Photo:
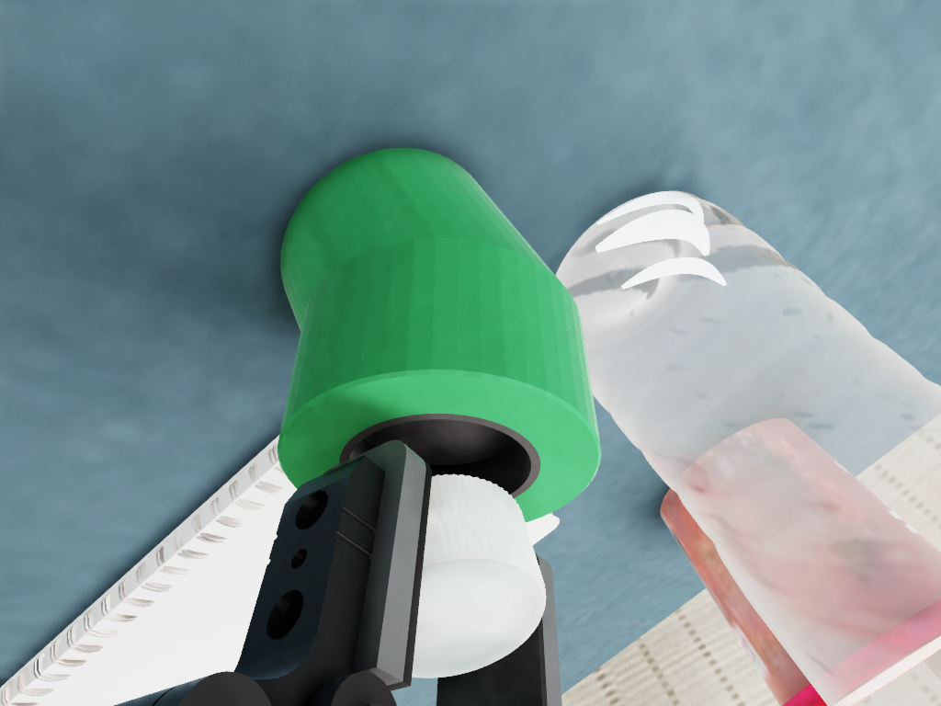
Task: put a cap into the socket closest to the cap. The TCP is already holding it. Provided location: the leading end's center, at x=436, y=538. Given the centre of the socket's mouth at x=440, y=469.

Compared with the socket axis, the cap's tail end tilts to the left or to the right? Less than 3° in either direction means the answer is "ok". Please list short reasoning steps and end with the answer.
Leading end at x=436, y=538
10 mm back along its center line: x=445, y=584
If it were straight, that would be at x=435, y=593
The difference has a component of 9.6 px to the right
At about 5.79 px/mm, that's 9.6 / 5.79 = 1.7 mm
Its tail end leans asin(1.7 / 10) = 10° that way, so its leading end points to the left
Answer: Right
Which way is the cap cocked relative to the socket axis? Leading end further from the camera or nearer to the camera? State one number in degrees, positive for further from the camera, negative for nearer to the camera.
+17
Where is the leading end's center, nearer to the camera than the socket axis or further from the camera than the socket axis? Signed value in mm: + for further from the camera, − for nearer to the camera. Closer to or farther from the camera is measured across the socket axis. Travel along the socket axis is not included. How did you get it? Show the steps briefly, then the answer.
Leading end at x=436, y=538, socket at x=440, y=469
Gap along the axis ≈ 12.5 mm
Pushed straight in, it lands at x=438, y=478
Its miss has a component of 8.7 px further from the camera
Scale that way ≈ 2.52 px/mm
Offset = 8.7 / 2.52 = 3.5 mm
Answer: +3.5
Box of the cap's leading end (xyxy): [345, 472, 523, 595]
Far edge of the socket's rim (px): x=439, y=509
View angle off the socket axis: 61°
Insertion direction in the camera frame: [-0.01, -0.78, 0.63]
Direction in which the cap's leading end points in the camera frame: [-0.19, -0.55, 0.81]
